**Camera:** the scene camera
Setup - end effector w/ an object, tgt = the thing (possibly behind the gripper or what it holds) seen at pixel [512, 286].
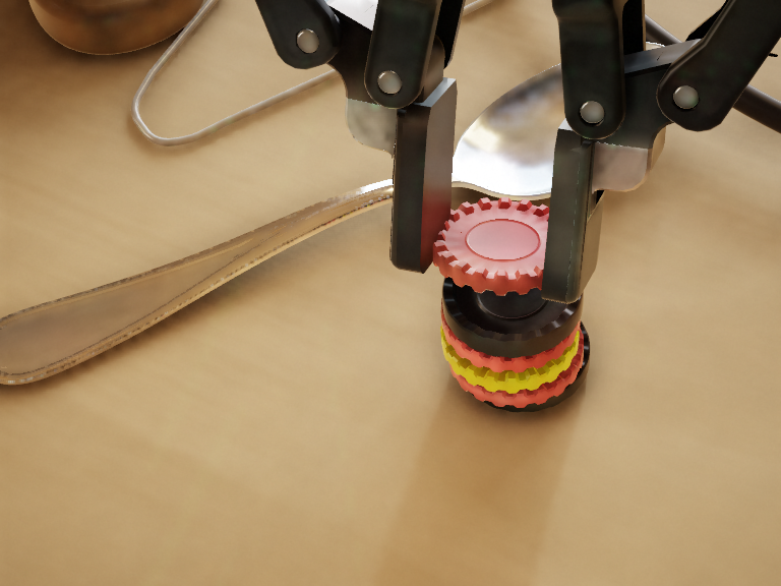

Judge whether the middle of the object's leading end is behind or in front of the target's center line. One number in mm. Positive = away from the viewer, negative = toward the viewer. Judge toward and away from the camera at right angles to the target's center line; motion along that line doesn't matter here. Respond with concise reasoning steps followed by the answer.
Lower end at (502, 254), target at (512, 286)
Gap along the axis ≈ 8.6 mm
Pushed straight on, it lands at (503, 279)
Its miss has a component of 7.1 px away from the viewer
Scale that way ≈ 3.37 px/mm
Offset = 7.1 / 3.37 = 2.1 mm
Final answer: +2.1
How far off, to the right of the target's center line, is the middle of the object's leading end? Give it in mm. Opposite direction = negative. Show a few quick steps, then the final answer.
Lower end at (502, 254), target at (512, 286)
Gap along the axis ≈ 8.6 mm
Pushed straight on, it lands at (503, 279)
Its miss has a component of 8.4 px to the left
Scale that way ≈ 4.44 px/mm
Offset = 8.4 / 4.44 = 1.9 mm
Final answer: -1.9
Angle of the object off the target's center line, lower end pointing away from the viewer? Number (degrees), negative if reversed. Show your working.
Lower end at (502, 254)
10 mm back along its center line: (503, 217)
If it were straight, that would be at (501, 224)
The difference has a component of 8.3 px away from the viewer
At about 3.38 px/mm, that's 8.3 / 3.38 = 2.5 mm
Its rear end leans asin(2.5 / 10) = 14° that way, so its lower end points toward the viewer
Final answer: -14
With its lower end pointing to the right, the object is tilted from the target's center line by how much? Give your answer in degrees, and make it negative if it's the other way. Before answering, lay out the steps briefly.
Lower end at (502, 254)
10 mm back along its center line: (503, 217)
If it were straight, that would be at (501, 224)
The difference has a component of 2.9 px to the right
At about 4.59 px/mm, that's 2.9 / 4.59 = 0.6 mm
Its rear end leans asin(0.6 / 10) = 3° that way, so its lower end points to the left
Final answer: -3
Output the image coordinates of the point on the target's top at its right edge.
(584, 283)
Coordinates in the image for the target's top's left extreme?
(441, 289)
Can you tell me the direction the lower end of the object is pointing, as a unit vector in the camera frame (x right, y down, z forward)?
[0.01, 0.81, 0.58]
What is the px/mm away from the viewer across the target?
3.4
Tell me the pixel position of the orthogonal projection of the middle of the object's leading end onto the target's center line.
(511, 261)
